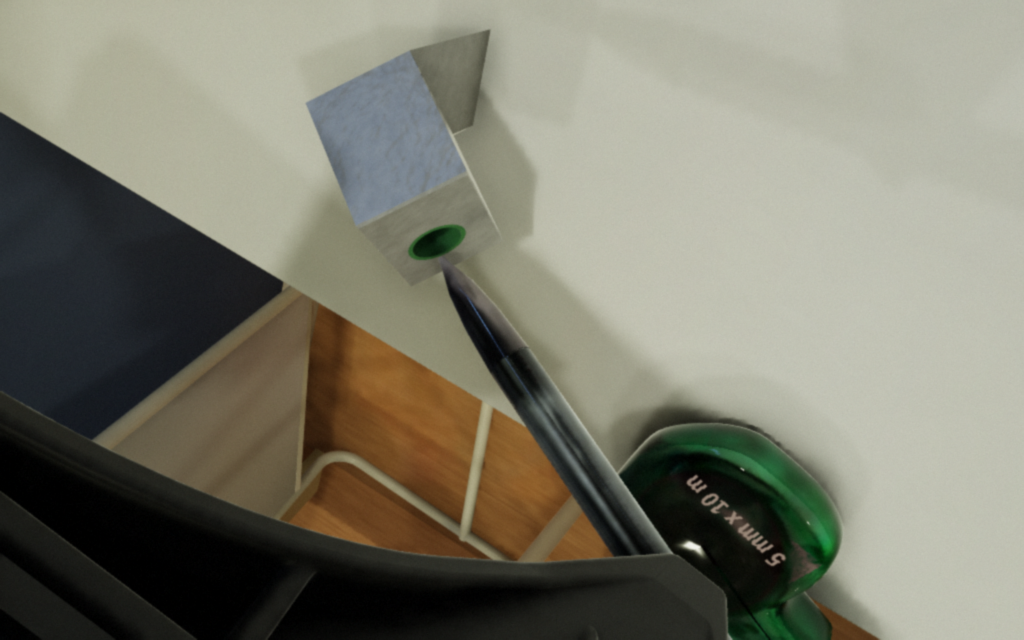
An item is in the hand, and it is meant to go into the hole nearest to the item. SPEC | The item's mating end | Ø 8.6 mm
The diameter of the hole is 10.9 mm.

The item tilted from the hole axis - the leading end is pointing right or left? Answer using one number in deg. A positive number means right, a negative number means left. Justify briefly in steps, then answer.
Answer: Leading end at (441,258)
50 mm back along its center line: (580,462)
If it were straight, that would be at (541,484)
The difference has a component of 44.9 px right
At about 5.48 px/mm, that's 44.9 / 5.48 = 8.2 mm
Its back end leans asin(8.2 / 50) = 9° that way, so its leading end points left
Final answer: -9
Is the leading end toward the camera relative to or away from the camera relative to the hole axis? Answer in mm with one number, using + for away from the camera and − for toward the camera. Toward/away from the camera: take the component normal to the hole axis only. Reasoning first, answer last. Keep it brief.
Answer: Leading end at (441,258), hole at (437,242)
Gap along the axis ≈ 5.4 mm
Pushed straight in, it lands at (431,236)
Its miss has a component of 8.3 px toward the camera
Scale that way ≈ 2.22 px/mm
Offset = 8.3 / 2.22 = 3.7 mm
Final answer: -3.7
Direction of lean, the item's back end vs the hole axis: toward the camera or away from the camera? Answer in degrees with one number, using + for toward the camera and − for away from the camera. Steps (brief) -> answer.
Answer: If it were straight, the item would be seen about 64° from end-on
It's seen about 64° from end-on
Its back end leans 64 - 64 = 0°
Final answer: 0
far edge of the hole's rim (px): (441,253)
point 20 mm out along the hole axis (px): (473,324)
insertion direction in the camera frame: [-0.40, -0.85, 0.34]
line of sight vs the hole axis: 63°
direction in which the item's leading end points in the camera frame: [-0.54, -0.77, 0.34]
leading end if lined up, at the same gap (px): (446,264)
